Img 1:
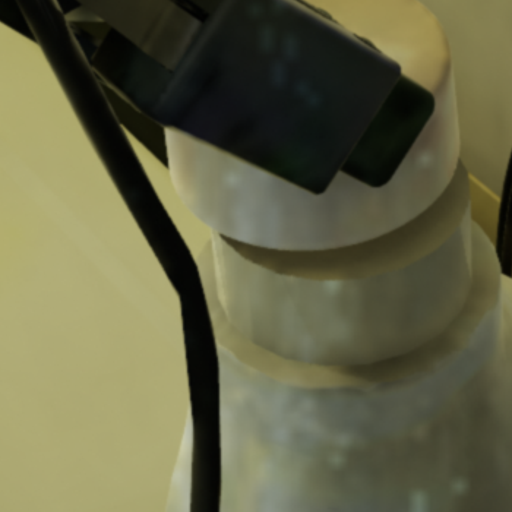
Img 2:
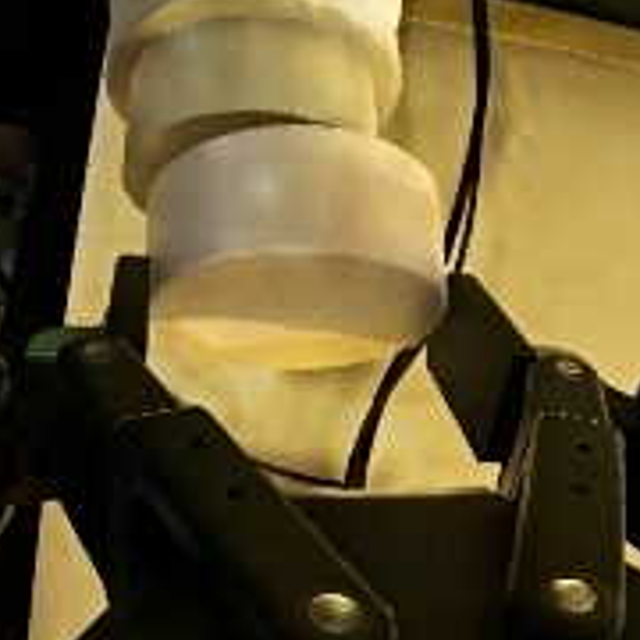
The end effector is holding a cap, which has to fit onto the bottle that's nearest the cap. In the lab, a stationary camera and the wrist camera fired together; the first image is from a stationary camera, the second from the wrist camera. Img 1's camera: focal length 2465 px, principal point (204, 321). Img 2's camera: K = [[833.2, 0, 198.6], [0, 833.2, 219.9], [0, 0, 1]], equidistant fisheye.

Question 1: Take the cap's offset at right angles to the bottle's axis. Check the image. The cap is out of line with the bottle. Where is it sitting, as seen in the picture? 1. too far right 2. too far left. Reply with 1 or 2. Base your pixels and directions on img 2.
1

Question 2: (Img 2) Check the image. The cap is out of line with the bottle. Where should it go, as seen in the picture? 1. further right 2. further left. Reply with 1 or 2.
2

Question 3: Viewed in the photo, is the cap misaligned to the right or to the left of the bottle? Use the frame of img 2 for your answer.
Right

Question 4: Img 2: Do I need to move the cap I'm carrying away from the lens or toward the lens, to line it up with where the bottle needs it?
I need to move it toward the lens.

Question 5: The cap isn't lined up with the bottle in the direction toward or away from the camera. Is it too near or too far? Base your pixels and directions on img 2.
Too far
